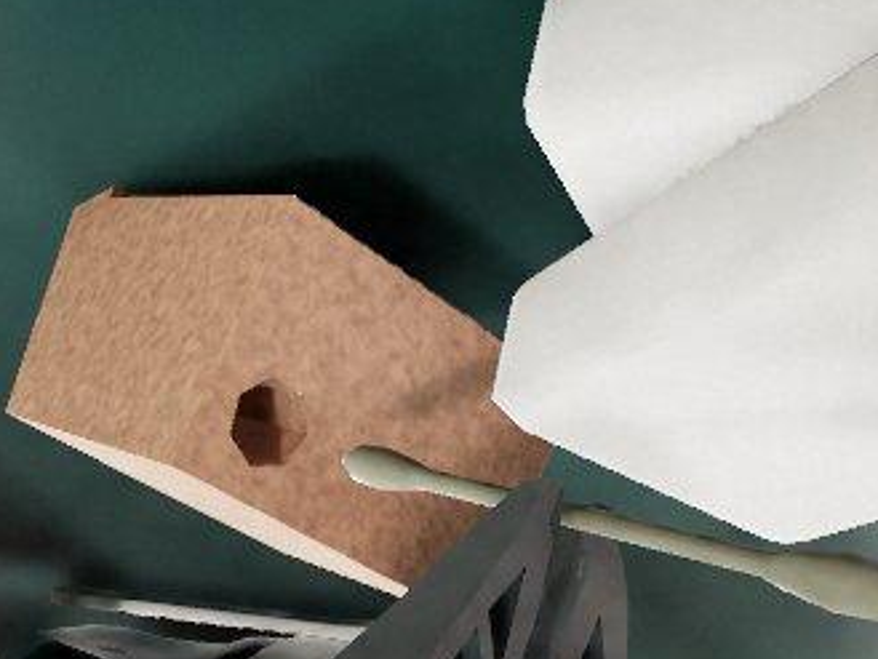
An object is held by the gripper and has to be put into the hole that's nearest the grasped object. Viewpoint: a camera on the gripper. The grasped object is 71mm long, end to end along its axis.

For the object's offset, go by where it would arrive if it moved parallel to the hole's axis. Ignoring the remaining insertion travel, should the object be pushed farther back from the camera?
No.
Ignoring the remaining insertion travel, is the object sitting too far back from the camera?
Yes.
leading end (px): (349, 459)
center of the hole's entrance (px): (270, 423)
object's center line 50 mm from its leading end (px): (698, 548)
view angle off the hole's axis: 32°
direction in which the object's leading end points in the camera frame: [-0.55, -0.18, 0.82]
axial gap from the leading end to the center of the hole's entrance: 8.4 mm
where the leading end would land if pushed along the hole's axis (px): (308, 449)
